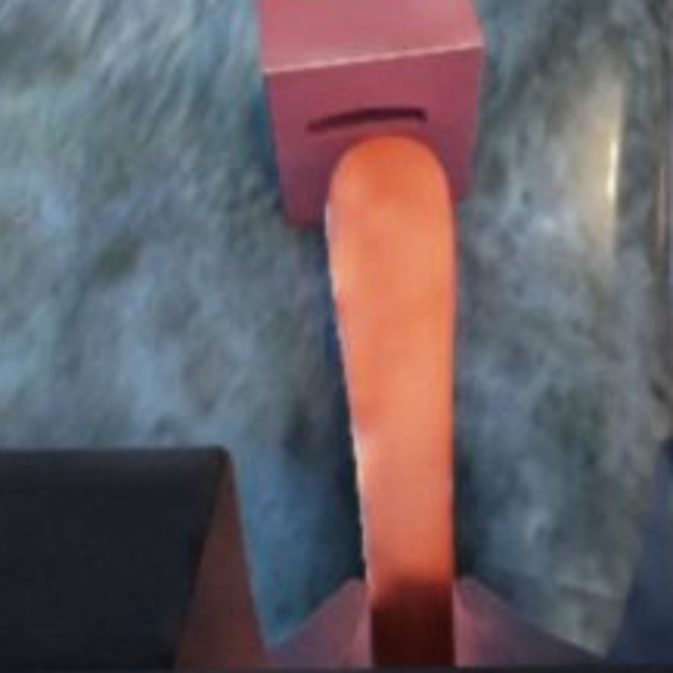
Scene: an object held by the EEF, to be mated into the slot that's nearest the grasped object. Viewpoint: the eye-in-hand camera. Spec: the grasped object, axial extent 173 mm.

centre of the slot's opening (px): (365, 121)
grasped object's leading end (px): (386, 140)
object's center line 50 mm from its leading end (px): (406, 433)
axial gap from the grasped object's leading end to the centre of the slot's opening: 0.4 mm
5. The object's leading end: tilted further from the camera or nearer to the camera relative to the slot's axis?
nearer
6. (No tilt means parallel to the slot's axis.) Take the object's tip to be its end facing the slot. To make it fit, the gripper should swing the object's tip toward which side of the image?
Left
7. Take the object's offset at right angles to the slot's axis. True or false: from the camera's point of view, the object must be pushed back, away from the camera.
False
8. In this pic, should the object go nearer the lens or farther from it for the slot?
Nearer
